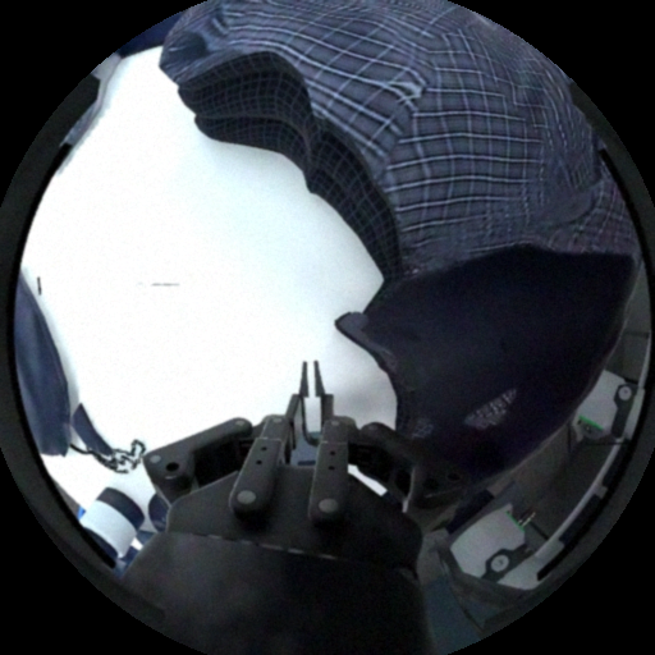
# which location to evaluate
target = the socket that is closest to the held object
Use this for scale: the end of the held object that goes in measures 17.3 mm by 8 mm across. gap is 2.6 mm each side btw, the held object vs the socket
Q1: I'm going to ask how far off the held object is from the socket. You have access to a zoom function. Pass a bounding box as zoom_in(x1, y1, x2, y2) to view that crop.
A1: zoom_in(240, 370, 410, 540)
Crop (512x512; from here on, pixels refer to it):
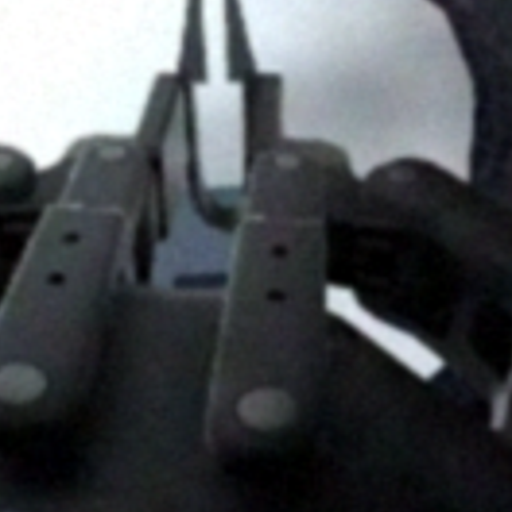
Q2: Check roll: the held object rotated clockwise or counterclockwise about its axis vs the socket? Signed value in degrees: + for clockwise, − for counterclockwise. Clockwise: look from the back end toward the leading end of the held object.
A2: +11
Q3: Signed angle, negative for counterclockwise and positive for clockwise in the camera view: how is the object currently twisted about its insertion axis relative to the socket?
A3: 11°
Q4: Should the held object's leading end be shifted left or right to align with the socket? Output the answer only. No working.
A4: Left
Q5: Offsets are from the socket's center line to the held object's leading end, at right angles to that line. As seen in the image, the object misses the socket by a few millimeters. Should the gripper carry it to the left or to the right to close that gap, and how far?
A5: To the left, 4.6 mm
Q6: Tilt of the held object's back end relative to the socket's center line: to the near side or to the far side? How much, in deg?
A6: Near side, 15 degrees
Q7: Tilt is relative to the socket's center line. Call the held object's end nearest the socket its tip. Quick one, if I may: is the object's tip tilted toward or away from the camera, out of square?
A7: Away
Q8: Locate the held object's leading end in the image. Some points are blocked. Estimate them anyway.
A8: [226, 223]
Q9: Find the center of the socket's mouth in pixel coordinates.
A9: [213, 287]
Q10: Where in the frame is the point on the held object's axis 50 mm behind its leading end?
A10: [217, 79]
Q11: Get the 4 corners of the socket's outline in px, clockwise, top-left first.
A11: [172, 275], [250, 270], [256, 298], [173, 304]
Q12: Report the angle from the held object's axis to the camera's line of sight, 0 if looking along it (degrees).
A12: 39 degrees
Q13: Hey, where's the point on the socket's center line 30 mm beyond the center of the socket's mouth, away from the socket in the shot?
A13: [207, 202]
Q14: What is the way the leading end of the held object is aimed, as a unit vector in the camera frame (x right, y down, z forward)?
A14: [0.01, 0.92, 0.39]
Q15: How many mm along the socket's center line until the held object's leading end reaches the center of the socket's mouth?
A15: 25.3 mm
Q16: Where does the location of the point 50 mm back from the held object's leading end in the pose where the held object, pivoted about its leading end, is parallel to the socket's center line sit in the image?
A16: [219, 50]
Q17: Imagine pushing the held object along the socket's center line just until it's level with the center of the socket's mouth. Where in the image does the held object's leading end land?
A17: [230, 293]
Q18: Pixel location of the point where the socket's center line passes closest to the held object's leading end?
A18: [208, 217]
